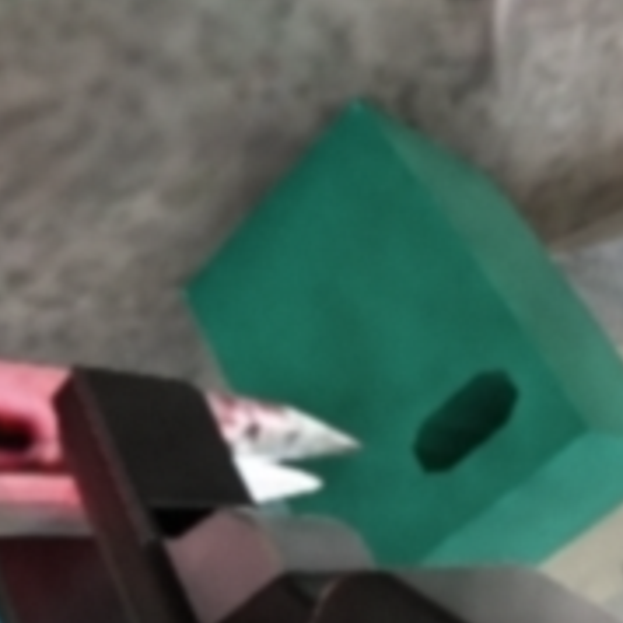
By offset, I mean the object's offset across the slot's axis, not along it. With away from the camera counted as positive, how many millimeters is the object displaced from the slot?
21.7 mm

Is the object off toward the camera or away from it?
away

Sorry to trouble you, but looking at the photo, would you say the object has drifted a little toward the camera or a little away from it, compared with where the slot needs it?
away

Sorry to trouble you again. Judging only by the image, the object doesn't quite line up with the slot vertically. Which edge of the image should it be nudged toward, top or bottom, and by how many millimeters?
Top, 10.5 mm

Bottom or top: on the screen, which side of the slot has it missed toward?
bottom

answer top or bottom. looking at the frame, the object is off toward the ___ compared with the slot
bottom
